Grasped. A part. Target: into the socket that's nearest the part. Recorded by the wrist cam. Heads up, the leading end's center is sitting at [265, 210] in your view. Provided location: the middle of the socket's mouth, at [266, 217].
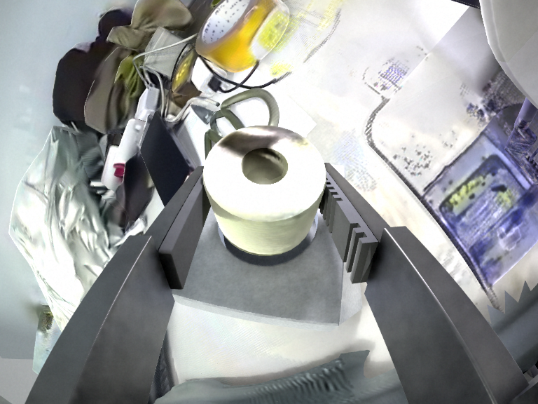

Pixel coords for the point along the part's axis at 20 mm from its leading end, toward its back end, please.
[264, 182]
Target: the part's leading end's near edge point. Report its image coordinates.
[274, 256]
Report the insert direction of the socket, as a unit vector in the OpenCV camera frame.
[0.10, 0.57, 0.81]
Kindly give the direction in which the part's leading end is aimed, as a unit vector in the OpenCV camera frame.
[-0.01, 0.53, 0.85]
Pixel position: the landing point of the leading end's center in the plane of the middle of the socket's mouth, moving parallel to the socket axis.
[266, 217]
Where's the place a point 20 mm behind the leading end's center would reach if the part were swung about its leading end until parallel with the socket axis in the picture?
[259, 180]
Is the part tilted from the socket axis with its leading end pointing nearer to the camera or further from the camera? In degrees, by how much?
Further, 4°
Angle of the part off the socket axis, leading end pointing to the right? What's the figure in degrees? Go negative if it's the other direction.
-5
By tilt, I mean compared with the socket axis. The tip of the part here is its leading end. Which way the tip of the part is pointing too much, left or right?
It points too much to the left.
